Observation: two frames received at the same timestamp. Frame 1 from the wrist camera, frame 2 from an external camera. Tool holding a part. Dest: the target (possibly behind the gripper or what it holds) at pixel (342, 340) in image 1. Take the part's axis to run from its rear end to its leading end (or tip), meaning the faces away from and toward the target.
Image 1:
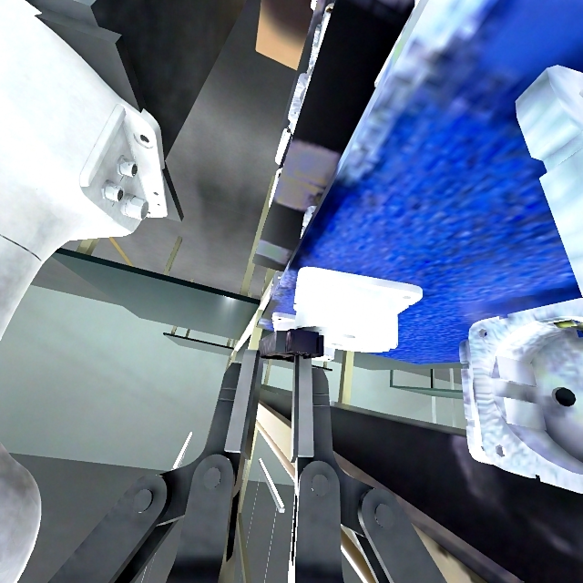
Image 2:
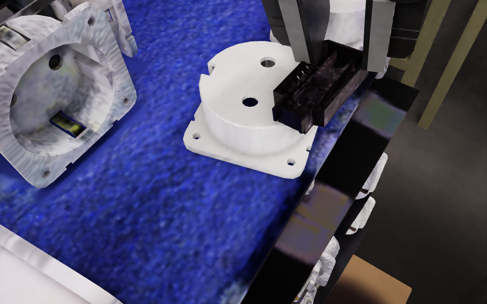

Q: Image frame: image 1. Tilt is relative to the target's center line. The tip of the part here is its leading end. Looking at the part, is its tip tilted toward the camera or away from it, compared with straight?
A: toward
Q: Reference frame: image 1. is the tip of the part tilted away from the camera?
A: no
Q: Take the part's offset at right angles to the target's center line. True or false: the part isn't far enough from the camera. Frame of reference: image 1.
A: True
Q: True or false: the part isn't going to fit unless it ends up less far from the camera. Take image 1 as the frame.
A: False
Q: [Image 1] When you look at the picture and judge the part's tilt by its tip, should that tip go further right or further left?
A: The tip should go further right.
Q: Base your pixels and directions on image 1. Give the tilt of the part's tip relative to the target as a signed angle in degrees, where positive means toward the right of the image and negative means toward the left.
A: -7°
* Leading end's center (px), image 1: (289, 337)
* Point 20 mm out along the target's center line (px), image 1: (336, 393)
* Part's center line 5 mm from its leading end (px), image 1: (288, 350)
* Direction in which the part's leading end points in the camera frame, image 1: [0.05, -0.94, 0.35]
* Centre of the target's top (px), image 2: (259, 80)
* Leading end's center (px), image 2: (319, 93)
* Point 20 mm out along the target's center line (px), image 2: (259, 33)
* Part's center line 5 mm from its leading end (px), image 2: (319, 82)
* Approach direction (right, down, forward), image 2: [0.03, 0.58, 0.82]
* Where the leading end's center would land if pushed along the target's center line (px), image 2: (318, 100)
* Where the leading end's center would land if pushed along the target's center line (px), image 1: (291, 329)
